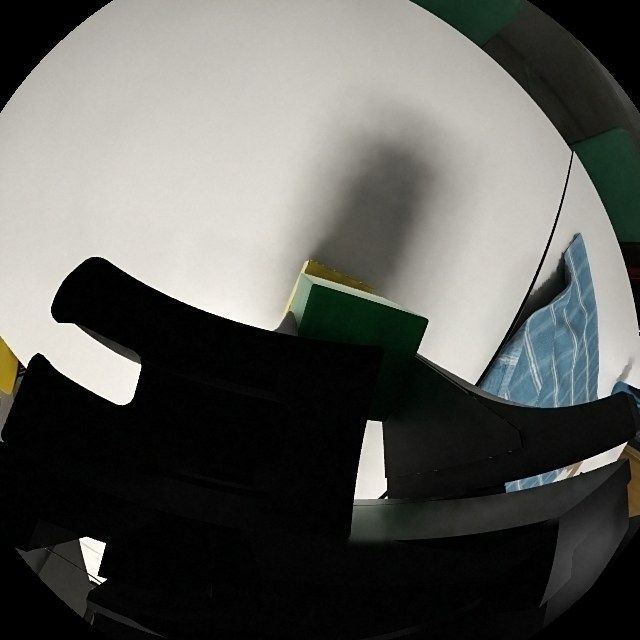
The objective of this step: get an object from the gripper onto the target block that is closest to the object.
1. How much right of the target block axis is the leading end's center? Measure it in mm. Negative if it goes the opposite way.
-3.6
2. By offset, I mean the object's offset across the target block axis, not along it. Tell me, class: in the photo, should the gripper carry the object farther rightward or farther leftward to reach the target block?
It should carry it farther rightward.
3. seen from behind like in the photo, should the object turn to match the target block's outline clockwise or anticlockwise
clockwise
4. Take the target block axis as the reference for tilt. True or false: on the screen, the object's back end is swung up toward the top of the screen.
False
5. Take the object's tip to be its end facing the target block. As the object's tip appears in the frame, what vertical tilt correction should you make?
Tip tilted down
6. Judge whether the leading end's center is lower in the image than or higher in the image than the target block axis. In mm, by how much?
6.1 mm lower
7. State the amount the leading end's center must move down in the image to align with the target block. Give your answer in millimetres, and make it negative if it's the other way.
-6.1
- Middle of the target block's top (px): (328, 307)
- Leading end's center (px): (331, 327)
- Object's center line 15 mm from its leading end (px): (336, 336)
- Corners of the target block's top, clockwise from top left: (309, 258), (375, 289), (345, 353), (280, 327)
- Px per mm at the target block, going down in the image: 1.4
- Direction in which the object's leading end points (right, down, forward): [-0.15, -0.25, 0.96]
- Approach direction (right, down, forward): [-0.12, -0.20, 0.97]
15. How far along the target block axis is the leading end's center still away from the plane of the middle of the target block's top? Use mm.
Can't tell exactly from nearly end-on: roughly 20 to 39 mm. A side view would settle it.
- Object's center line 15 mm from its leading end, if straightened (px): (335, 334)
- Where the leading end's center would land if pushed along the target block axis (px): (323, 316)
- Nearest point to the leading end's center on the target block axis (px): (337, 317)
